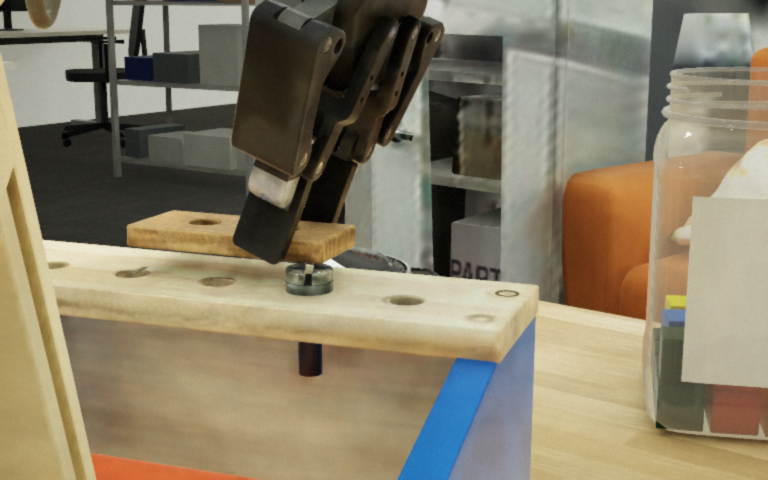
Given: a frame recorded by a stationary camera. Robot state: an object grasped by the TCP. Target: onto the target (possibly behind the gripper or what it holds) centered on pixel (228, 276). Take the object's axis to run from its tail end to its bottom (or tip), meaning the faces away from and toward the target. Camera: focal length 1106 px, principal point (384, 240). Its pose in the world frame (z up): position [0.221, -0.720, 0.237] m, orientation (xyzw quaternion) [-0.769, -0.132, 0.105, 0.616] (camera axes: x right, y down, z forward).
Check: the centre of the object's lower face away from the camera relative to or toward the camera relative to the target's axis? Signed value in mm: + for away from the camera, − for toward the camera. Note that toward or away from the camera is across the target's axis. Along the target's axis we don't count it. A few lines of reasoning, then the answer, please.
Bottom at (242, 246), target at (228, 276)
Gap along the axis ≈ 10.6 mm
Pushed straight on, it lands at (242, 270)
Its miss has a component of 6.1 px away from the camera
Scale that way ≈ 0.58 px/mm
Offset = 6.1 / 0.58 = 10.5 mm
Answer: +10.5

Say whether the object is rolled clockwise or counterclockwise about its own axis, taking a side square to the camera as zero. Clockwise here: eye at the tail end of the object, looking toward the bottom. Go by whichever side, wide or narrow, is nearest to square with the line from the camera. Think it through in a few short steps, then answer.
Across its bottom, its midline runs from (149, 237) to (340, 255)
Square to the camera, that would run from (135, 247) to (346, 245)
So it's rolled about 26° clockwise
Answer: Clockwise

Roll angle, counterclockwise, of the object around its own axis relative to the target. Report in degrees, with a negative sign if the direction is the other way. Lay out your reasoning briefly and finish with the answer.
Across its bottom, its midline runs from (149, 237) to (340, 255)
Matched to the target, that would run from (150, 237) to (339, 255)
So it's rolled about 1° counterclockwise
Answer: +1

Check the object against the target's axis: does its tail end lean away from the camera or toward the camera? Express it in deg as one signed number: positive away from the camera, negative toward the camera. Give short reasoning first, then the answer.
Bottom at (242, 246)
10 mm back along its center line: (242, 223)
If it were straight, that would be at (241, 223)
The difference has a component of 0.1 px away from the camera
At about 0.48 px/mm, that's 0.1 / 0.48 = 0.2 mm
Its tail end leans asin(0.2 / 10) = 1° that way, so its bottom points toward the camera
Answer: +1

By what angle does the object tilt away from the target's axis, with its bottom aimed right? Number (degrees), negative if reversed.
-1

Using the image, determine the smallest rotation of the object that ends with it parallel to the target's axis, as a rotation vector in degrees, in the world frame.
[1, -1, 0]

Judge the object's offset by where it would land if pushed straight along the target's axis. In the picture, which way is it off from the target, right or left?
right

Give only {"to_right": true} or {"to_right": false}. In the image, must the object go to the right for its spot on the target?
{"to_right": false}

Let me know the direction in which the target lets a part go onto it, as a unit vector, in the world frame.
[0.00, 0.00, -1.00]

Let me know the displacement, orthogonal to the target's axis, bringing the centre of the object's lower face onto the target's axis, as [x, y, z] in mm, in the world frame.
[-0.6, -12.0, 0.0]

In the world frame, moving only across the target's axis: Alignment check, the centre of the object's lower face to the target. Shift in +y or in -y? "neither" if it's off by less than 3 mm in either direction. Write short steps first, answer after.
Move right ≈ -6.0 mm, along [0.89, 0.46, 0.00]
Move away from the camera ≈ -10.4 mm, along [-0.46, 0.89, 0.00]
y: -6.0 × 0.46 + -10.4 × 0.89 = -12.0 mm
Answer: -y

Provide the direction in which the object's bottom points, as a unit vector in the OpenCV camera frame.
[-0.02, 0.98, 0.20]

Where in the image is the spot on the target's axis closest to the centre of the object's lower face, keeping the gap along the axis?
(228, 252)
